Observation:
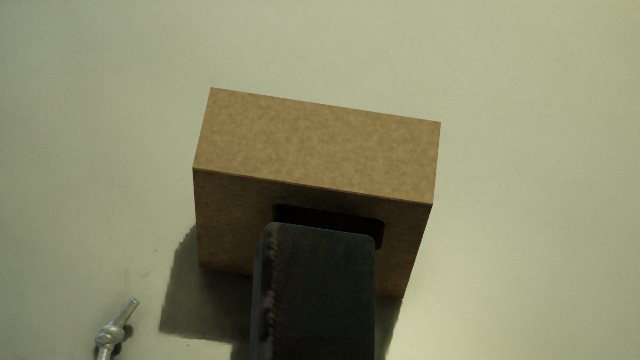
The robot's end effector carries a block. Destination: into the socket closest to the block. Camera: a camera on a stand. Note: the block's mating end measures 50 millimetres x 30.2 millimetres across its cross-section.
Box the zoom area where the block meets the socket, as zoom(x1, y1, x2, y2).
zoom(170, 70, 460, 360)
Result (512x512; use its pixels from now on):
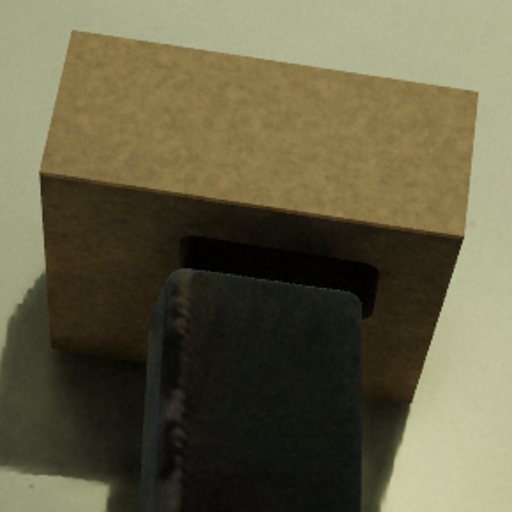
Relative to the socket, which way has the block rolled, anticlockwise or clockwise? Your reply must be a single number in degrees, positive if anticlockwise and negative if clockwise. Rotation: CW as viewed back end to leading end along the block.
-11
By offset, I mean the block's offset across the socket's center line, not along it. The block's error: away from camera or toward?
Toward the camera.
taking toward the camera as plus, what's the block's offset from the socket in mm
+7.2 mm
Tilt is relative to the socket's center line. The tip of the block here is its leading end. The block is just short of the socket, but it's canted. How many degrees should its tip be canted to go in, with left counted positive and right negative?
-7°
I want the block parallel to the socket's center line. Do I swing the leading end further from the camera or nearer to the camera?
further
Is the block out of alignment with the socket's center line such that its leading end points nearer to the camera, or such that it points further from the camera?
nearer
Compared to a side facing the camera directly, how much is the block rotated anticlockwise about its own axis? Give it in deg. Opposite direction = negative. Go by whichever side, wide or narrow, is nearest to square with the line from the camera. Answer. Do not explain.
-13
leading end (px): [254, 296]
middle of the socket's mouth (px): [278, 278]
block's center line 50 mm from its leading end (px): [249, 491]
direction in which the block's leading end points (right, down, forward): [0.02, -0.90, 0.44]
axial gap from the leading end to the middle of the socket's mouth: 9.8 mm
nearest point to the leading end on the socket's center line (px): [272, 312]
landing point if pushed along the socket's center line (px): [260, 262]
